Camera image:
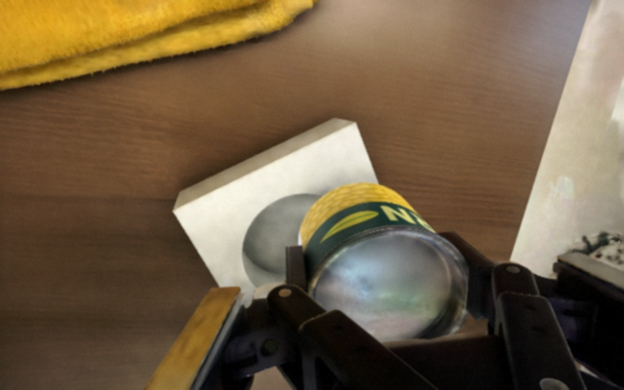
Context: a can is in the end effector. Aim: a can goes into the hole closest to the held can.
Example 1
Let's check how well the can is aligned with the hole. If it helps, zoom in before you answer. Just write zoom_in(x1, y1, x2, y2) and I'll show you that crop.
zoom_in(230, 60, 550, 380)
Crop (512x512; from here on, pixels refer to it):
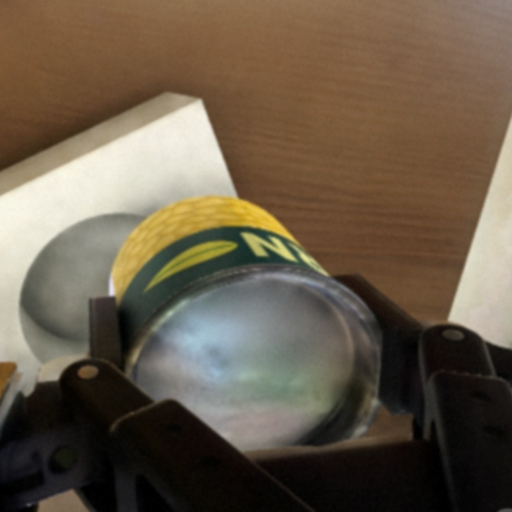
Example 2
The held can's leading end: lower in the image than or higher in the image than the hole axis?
Higher
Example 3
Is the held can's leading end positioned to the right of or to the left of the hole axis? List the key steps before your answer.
Leading end at (205, 286), hole at (114, 303)
Gap along the axis ≈ 12.5 mm
Pushed straight in, it lands at (191, 272)
Its miss has a component of 77.8 px to the right
Scale that way ≈ 2.8 px/mm
Offset = 77.8 / 2.8 = 27.8 mm
Final answer: Right
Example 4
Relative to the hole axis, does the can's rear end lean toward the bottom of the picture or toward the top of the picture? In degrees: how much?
4 deg down
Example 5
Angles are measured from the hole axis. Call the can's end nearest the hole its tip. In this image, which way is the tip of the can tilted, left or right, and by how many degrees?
Right, 9 degrees
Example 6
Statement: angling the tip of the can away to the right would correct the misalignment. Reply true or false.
false
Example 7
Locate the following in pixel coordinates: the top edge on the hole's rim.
(113, 213)
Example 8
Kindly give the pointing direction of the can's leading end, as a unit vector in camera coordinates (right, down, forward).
[-0.09, -0.34, 0.94]
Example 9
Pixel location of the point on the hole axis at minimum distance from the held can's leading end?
(122, 319)
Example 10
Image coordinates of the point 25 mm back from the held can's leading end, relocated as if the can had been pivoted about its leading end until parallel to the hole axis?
(236, 319)
